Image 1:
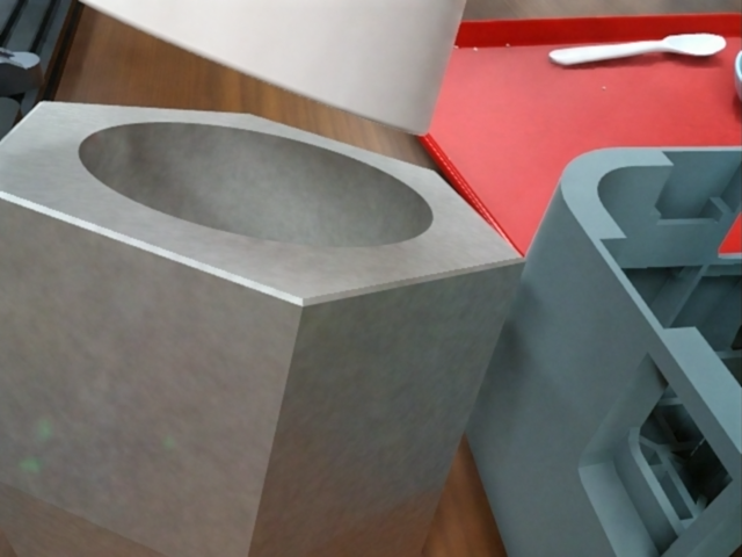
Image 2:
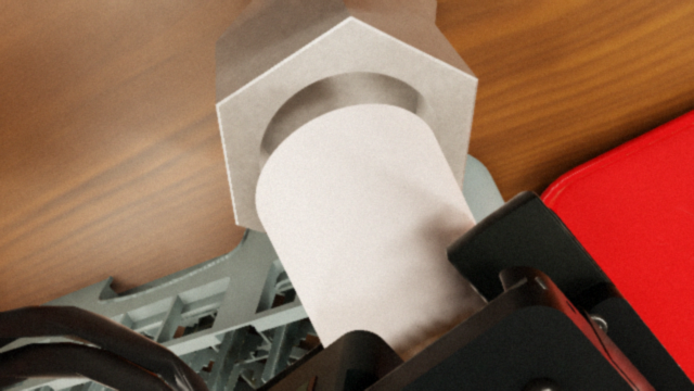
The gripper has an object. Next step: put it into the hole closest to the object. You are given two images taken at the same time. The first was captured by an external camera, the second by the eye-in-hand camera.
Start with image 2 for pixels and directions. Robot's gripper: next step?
Tilt the object's rear end 6° left and 8° toward the camera, pivoting on its leading end. Move the object 4 mm right and 5 mm away from the camera. Then guide it straight in.
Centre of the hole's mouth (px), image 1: [266, 173]
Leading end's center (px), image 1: [259, 66]
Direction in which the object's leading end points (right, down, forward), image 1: [-0.37, 0.88, 0.28]
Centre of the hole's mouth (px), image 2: [351, 156]
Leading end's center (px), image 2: [349, 183]
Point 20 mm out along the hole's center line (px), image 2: [360, 183]
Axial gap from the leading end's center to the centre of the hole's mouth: 24 mm
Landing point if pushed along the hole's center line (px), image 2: [339, 150]
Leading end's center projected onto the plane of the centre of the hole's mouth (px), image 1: [242, 173]
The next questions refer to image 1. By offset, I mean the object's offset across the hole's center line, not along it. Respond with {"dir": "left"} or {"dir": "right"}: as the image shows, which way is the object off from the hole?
{"dir": "left"}
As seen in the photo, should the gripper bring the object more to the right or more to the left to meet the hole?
It should bring it more to the right.
